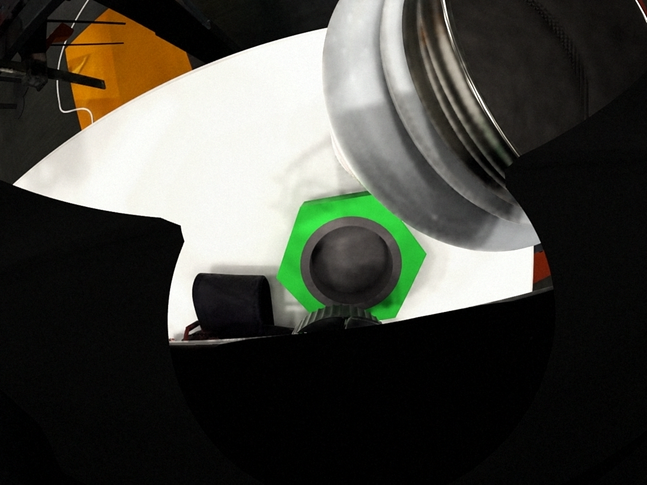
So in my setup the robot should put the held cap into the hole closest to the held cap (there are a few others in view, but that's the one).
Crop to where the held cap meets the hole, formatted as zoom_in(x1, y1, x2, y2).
zoom_in(230, 180, 500, 450)
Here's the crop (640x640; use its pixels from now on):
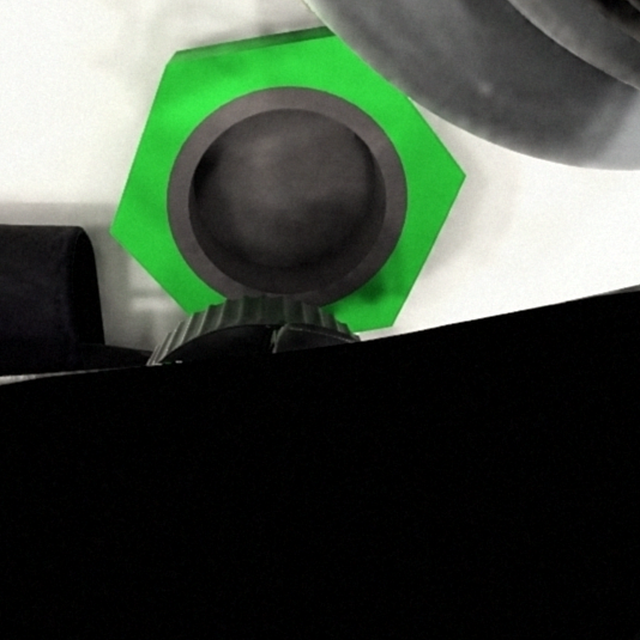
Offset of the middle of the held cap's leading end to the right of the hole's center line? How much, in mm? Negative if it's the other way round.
-11.7
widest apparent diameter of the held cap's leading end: 243 px
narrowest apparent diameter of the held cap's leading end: 210 px
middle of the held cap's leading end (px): (261, 407)
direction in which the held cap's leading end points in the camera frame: [0.06, -0.12, 0.99]
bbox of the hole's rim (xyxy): [189, 109, 386, 293]
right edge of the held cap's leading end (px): (384, 399)
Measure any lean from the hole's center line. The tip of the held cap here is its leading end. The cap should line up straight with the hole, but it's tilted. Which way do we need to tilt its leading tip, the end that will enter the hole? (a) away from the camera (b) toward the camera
b
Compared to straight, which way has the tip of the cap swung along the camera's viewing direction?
Away from the camera
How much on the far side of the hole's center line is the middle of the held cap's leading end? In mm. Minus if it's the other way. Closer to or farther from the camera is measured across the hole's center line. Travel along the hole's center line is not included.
32.9
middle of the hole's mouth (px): (287, 206)
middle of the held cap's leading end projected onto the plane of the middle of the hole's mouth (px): (260, 291)
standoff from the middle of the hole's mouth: 71.6 mm
